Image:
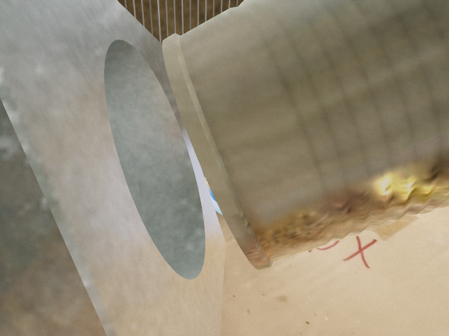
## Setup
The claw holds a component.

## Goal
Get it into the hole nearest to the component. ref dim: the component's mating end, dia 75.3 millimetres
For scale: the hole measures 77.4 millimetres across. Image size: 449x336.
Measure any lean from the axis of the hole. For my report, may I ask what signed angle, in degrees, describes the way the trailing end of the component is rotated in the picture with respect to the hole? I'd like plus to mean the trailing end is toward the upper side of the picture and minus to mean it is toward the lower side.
+6°
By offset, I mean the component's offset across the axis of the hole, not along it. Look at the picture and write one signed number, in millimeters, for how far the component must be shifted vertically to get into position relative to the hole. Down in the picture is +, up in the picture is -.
-3.1 mm
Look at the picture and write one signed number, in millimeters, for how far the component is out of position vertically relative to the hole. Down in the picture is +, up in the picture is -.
+3.1 mm
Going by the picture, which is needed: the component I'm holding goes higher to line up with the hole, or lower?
higher
